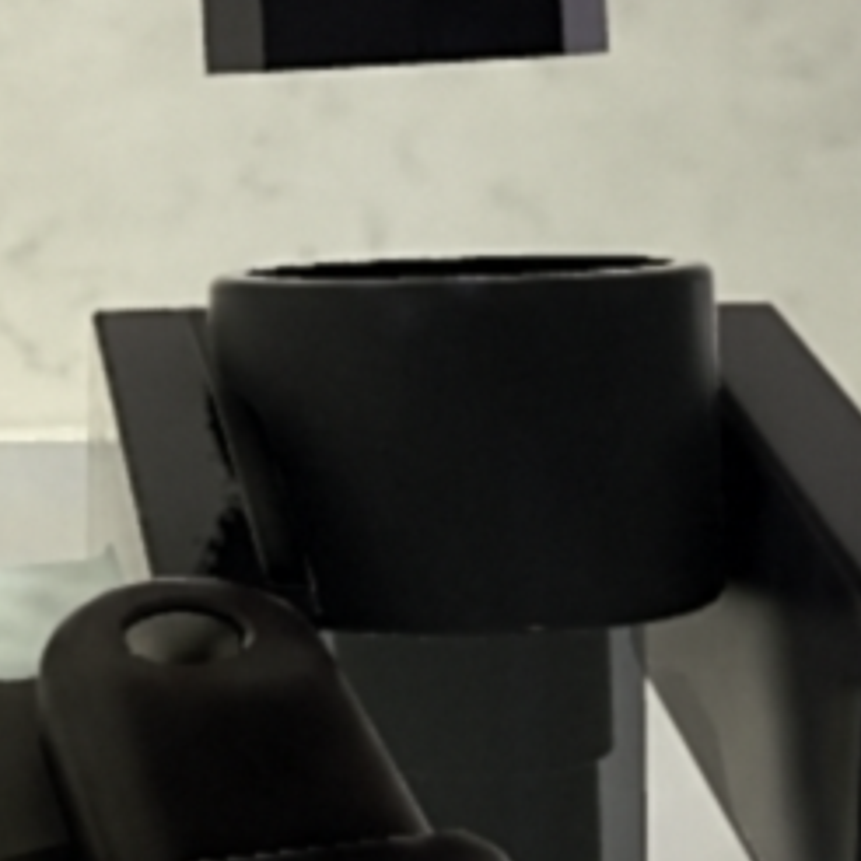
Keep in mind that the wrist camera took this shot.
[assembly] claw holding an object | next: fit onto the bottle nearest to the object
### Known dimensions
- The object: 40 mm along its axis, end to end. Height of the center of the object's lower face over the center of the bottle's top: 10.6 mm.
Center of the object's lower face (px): [457, 266]
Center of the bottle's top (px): [403, 64]
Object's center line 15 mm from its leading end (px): [468, 556]
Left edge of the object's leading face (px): [207, 274]
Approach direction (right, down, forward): [-0.06, -1.00, -0.01]
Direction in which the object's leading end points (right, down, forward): [-0.04, -1.00, 0.01]
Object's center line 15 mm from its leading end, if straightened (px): [473, 555]
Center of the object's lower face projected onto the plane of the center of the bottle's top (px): [446, 62]
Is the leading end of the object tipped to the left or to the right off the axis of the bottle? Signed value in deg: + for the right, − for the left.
1
